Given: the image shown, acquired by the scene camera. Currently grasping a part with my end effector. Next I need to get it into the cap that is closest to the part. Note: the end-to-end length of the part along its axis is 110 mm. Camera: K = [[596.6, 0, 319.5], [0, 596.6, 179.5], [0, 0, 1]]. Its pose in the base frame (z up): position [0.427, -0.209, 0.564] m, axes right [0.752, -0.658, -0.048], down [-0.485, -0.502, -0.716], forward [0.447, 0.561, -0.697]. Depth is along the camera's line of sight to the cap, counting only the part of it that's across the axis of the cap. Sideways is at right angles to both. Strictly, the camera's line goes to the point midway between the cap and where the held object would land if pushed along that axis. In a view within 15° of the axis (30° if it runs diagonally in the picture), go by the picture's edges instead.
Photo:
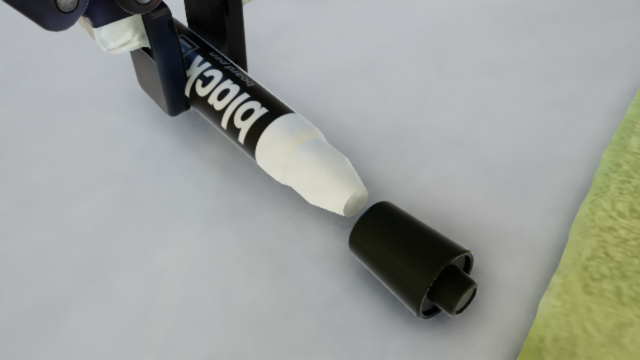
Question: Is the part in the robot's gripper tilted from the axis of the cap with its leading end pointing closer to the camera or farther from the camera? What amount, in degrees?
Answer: 1° farther
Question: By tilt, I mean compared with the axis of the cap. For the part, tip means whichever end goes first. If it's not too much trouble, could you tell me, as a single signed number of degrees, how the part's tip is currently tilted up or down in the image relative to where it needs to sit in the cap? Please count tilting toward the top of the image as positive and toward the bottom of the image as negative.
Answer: -2°
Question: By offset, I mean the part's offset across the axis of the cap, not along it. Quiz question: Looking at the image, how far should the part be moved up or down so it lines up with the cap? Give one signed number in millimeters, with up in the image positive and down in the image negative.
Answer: -2 mm
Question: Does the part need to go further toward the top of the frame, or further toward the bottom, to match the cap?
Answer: Further toward the bottom
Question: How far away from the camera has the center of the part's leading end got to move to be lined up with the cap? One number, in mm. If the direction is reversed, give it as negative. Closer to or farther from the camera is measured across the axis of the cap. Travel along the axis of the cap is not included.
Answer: 3
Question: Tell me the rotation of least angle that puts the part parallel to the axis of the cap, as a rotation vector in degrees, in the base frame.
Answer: [-2, 0, 1]
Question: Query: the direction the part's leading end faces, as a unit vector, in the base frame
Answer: [-0.02, -1.00, -0.04]
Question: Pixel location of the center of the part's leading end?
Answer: (355, 203)
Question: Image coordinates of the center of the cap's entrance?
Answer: (371, 228)
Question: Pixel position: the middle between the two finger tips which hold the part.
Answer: (194, 85)
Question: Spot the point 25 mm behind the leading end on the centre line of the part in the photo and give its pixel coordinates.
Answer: (290, 149)
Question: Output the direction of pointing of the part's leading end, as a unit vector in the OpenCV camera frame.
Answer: [0.64, 0.54, -0.54]
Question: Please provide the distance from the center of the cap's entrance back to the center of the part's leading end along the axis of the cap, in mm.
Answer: 6
